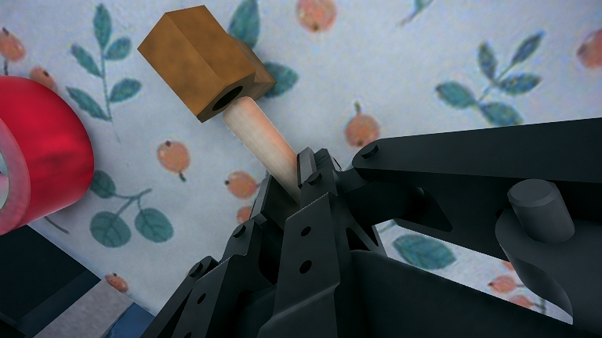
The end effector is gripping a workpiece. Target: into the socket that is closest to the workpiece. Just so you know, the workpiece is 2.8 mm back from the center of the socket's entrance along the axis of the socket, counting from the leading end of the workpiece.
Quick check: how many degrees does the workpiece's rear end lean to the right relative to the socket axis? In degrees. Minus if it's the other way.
1

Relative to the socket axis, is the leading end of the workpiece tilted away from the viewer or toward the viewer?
toward

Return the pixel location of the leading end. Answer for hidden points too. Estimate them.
(231, 103)

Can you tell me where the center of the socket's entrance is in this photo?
(227, 98)

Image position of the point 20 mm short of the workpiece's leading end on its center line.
(262, 139)

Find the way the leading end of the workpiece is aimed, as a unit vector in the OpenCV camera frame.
[-0.61, -0.73, -0.30]

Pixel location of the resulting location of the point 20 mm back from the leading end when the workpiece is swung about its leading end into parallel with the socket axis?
(262, 139)

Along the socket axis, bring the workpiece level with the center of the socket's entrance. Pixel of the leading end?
(227, 97)
